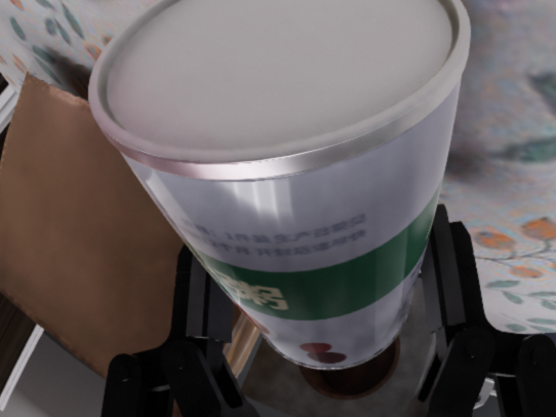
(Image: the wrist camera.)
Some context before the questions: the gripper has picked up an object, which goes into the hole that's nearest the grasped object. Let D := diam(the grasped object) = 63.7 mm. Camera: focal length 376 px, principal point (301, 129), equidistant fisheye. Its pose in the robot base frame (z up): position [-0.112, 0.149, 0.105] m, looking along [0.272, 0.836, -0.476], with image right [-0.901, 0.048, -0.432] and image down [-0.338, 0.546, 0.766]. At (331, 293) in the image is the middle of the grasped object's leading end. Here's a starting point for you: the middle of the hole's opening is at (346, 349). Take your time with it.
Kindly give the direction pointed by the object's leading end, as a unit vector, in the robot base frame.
[-0.19, 0.97, 0.16]

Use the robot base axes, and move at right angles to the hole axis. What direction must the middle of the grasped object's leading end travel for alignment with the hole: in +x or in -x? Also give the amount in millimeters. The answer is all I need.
+x, 20 mm

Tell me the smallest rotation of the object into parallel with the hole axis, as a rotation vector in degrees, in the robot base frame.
[-9, -3, 9]

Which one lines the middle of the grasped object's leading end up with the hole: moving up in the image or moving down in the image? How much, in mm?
down, 4 mm

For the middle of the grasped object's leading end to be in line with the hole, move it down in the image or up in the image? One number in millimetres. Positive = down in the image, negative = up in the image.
4

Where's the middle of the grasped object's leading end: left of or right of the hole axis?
right

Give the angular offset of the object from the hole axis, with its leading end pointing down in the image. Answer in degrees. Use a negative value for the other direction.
4

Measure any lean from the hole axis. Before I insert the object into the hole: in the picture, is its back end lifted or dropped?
Lifted

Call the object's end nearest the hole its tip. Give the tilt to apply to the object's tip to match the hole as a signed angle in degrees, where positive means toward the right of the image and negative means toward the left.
+12°

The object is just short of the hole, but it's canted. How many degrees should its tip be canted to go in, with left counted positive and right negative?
-12°
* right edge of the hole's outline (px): (395, 343)
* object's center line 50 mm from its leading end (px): (317, 231)
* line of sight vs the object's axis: 22°
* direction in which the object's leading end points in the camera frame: [0.15, 0.72, 0.68]
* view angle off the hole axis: 17°
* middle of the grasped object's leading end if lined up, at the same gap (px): (271, 308)
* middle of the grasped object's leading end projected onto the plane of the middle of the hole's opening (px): (383, 339)
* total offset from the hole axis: 26 mm
